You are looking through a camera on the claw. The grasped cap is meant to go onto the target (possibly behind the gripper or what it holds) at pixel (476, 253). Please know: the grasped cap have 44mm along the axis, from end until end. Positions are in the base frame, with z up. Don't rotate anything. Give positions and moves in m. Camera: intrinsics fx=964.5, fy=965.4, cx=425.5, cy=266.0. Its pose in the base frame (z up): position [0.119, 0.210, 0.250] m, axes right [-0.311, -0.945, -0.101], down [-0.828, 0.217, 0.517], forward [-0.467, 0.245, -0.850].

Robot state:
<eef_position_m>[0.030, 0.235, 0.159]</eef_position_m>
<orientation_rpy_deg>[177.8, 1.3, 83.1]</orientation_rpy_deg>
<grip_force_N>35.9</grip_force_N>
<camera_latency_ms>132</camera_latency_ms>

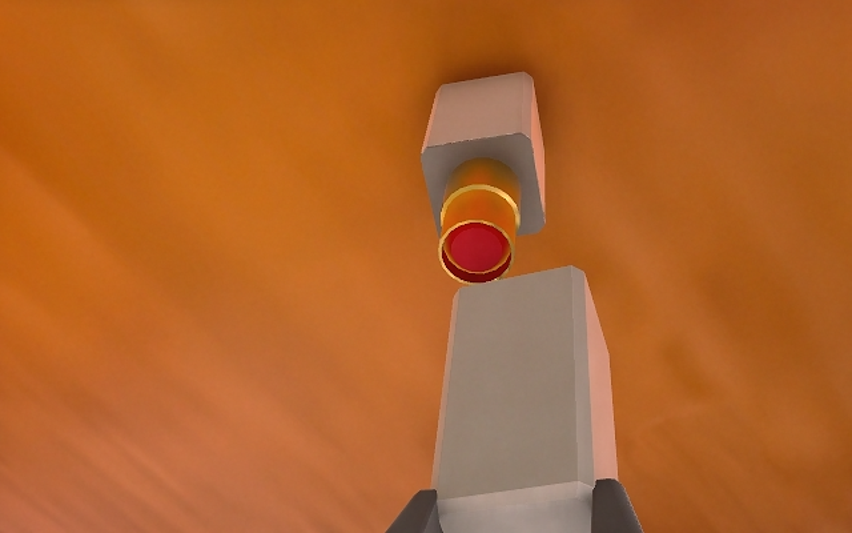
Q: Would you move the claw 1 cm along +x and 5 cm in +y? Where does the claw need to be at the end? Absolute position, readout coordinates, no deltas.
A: [0.040, 0.285, 0.159]
